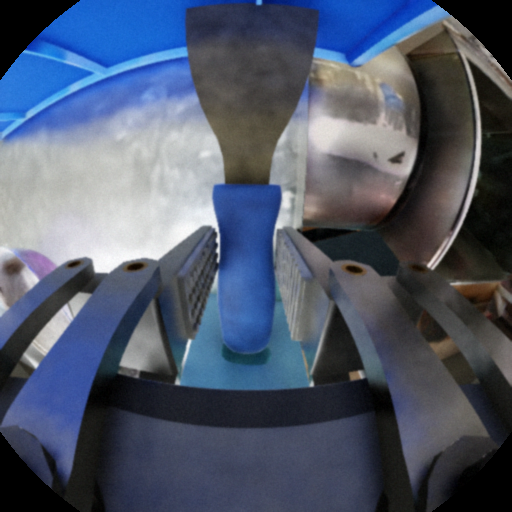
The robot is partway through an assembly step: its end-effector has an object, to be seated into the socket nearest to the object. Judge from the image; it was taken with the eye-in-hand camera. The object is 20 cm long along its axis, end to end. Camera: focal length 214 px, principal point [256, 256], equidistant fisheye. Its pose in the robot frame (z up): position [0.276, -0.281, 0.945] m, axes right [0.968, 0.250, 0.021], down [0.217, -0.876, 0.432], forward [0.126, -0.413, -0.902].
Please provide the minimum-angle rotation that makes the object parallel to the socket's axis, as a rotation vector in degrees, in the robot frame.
[0, 0, -8]

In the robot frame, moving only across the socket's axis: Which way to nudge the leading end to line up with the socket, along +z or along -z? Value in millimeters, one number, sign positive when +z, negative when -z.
1.9

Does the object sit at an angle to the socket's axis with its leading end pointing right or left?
Right

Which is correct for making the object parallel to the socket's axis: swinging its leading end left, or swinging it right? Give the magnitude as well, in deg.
Left, 7.9°

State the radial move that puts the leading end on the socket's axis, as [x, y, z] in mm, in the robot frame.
[-0.1, 0.0, 1.9]

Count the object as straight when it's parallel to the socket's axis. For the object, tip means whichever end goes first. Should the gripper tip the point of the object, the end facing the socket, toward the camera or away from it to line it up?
Toward the camera

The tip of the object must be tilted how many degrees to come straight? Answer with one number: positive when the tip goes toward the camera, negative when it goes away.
+1.6°

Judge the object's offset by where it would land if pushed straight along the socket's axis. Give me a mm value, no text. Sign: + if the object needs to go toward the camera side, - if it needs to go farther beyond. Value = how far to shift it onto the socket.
1.9

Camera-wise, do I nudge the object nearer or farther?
nearer
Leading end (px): [246, 349]
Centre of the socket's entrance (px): [246, 352]
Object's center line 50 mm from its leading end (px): [246, 289]
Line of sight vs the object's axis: 39.1°
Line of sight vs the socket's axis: 39.0°
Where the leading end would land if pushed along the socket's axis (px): [246, 350]
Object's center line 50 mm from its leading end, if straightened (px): [259, 290]
